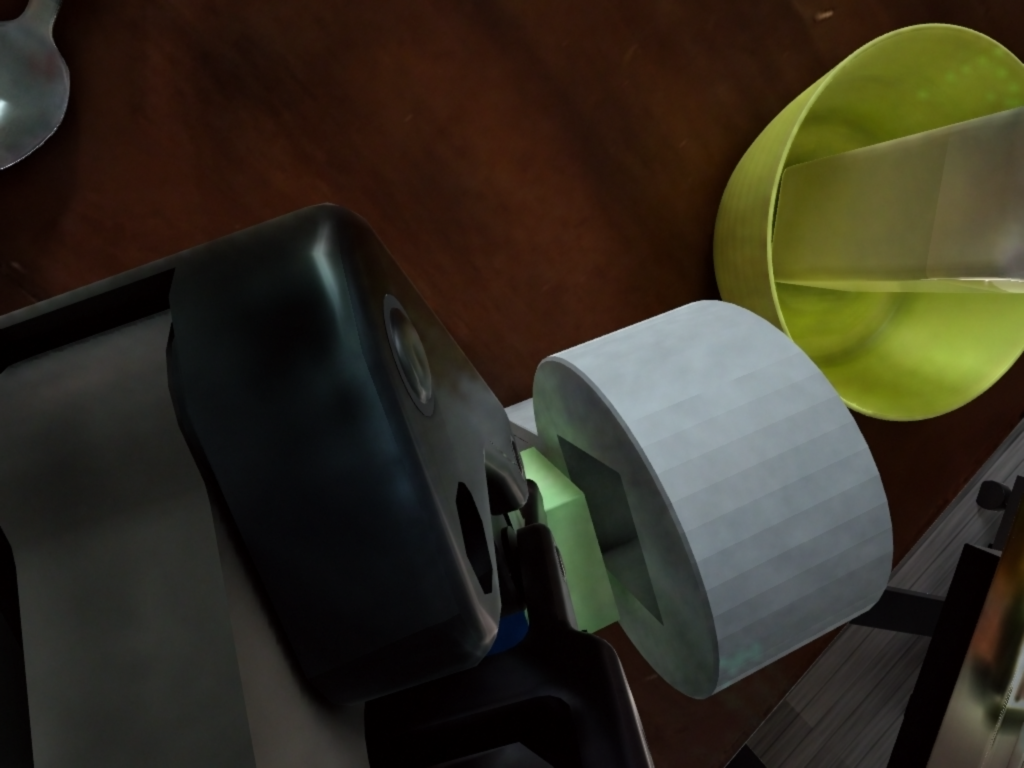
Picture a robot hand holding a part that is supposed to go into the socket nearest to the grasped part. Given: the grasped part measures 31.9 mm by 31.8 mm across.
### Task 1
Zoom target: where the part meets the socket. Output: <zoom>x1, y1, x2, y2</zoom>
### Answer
<zoom>380, 368, 780, 768</zoom>
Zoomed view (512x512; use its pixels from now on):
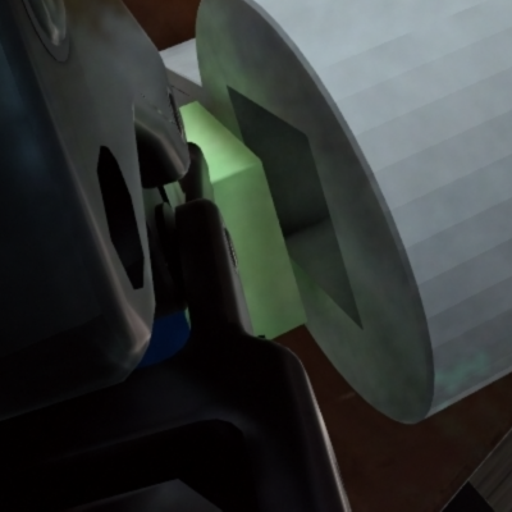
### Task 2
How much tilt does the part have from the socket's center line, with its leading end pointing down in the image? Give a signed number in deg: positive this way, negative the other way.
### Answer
0
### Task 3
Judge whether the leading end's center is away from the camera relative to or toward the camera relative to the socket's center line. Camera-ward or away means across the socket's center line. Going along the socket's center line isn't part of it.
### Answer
Away
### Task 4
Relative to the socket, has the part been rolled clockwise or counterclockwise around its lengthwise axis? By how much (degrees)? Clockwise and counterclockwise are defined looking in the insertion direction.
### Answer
Clockwise, 4°
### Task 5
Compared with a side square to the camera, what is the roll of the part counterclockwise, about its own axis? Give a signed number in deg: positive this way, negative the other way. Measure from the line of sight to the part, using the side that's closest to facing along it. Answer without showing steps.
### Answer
-31
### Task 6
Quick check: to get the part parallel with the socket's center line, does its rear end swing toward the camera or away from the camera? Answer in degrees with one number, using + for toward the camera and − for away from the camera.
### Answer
0
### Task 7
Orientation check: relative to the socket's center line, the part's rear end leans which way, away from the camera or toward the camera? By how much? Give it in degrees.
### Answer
0°
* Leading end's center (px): (248,203)
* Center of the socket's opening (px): (288,196)
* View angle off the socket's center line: 74°
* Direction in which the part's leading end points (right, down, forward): [0.91, -0.35, 0.21]
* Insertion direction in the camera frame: [0.91, -0.35, 0.22]
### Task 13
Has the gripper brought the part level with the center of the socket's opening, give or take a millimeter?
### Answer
No
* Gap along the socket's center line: 3.1 mm
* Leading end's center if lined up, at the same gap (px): (271,203)
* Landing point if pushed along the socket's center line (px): (263,196)
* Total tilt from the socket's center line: 0°
